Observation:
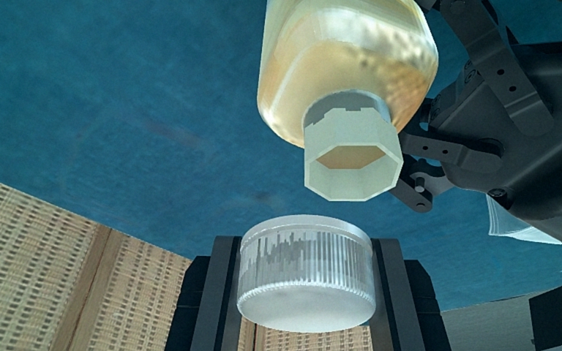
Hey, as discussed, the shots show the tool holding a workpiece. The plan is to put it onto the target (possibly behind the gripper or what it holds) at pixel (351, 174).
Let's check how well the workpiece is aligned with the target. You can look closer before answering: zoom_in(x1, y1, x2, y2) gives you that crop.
zoom_in(160, 51, 460, 351)
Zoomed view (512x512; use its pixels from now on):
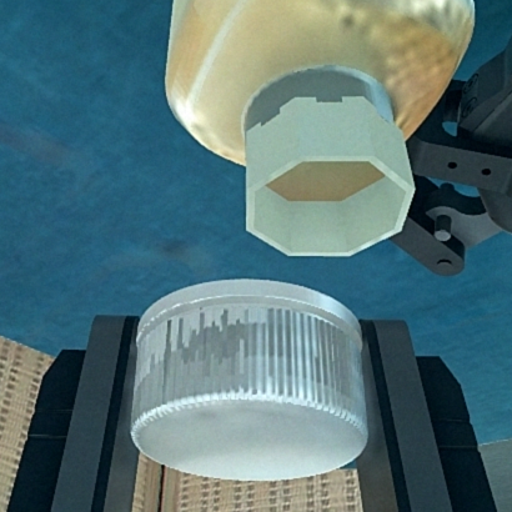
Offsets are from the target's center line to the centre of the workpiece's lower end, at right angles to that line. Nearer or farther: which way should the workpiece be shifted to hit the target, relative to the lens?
Nearer
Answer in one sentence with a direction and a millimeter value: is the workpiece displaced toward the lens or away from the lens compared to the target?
It is displaced 3.5 mm away from the lens.
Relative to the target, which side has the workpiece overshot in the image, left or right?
Left
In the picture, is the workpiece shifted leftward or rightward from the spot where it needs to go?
It's shifted leftward.
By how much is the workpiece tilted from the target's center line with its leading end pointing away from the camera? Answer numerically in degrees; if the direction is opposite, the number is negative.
1
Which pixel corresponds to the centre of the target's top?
(325, 211)
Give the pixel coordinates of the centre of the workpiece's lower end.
(248, 338)
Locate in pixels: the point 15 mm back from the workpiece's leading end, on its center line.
(247, 427)
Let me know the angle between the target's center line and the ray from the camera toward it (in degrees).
52°
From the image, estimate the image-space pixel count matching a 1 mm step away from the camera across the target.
3.4
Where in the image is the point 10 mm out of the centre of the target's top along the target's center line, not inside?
(330, 256)
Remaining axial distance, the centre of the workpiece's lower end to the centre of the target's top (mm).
23.2 mm
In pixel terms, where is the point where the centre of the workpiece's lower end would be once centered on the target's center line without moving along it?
(337, 325)
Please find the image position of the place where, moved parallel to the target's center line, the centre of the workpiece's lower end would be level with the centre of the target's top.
(247, 226)
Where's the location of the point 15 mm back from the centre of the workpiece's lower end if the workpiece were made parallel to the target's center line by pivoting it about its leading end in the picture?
(248, 428)
